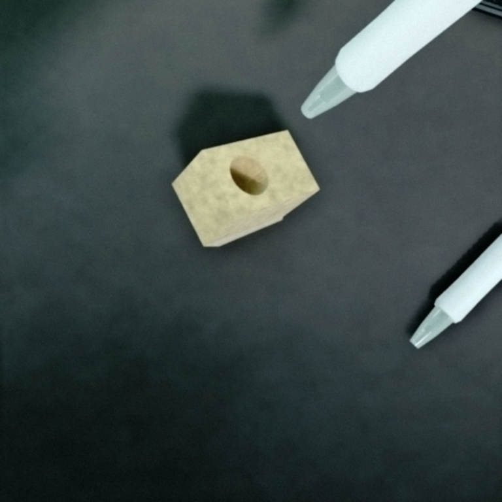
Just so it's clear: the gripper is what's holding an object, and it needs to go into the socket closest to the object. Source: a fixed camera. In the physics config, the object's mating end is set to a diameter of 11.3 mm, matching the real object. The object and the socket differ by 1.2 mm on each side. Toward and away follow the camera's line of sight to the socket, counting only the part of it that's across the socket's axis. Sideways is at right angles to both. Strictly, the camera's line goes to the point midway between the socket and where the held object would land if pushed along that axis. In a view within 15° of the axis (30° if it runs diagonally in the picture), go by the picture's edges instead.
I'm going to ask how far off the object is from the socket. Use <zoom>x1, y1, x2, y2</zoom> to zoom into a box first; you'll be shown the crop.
<zoom>160, 0, 460, 300</zoom>
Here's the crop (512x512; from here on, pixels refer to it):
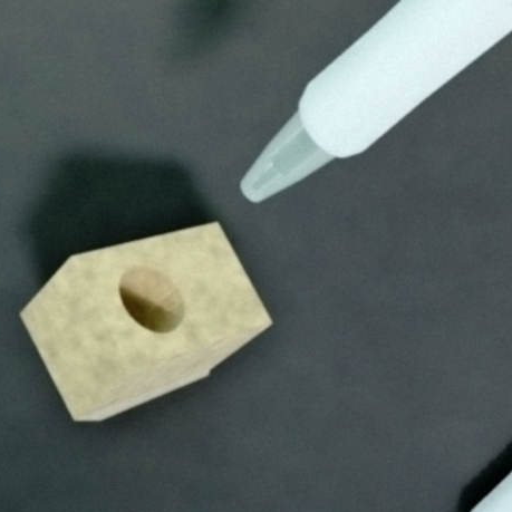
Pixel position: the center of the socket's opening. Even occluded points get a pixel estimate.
[152, 298]
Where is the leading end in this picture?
[251, 189]
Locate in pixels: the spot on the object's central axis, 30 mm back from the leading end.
[396, 65]
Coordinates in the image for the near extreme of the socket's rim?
[131, 318]
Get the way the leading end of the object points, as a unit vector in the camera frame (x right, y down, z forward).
[-0.55, 0.35, 0.76]
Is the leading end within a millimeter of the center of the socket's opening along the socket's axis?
No
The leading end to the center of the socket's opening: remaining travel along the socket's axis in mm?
30.5 mm
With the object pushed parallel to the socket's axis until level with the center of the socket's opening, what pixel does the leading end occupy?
[149, 286]
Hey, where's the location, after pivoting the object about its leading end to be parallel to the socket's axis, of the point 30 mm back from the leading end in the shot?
[390, 59]
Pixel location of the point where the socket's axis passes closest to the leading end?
[256, 203]
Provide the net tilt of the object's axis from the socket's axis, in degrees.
2 deg
